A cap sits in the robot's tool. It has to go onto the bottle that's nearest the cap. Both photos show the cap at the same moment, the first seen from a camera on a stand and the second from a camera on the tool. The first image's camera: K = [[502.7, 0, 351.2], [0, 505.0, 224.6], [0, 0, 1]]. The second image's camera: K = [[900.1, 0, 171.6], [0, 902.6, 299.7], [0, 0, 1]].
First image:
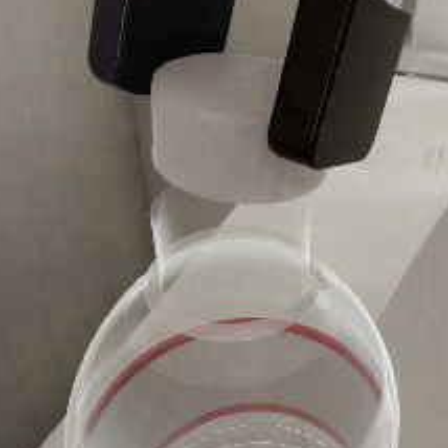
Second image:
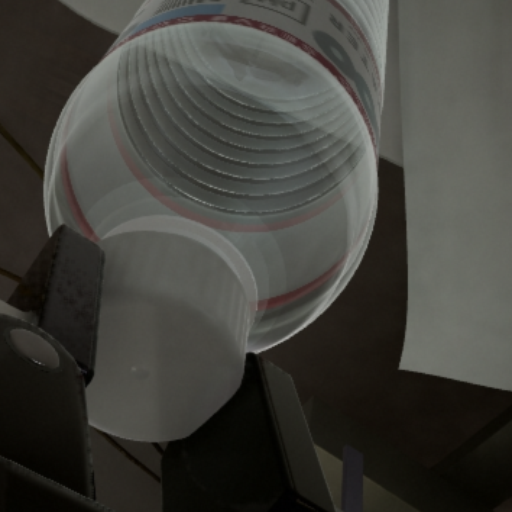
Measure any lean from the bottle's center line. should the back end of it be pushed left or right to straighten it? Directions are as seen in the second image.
left
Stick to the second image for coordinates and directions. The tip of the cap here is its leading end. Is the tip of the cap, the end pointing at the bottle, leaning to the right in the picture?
No
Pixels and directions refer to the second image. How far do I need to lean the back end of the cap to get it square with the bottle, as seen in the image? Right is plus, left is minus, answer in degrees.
-5°
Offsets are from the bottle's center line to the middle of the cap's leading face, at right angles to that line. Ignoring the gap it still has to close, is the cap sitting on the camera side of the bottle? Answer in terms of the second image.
Yes
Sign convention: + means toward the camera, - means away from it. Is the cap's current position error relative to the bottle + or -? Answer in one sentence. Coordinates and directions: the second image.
The error is +.
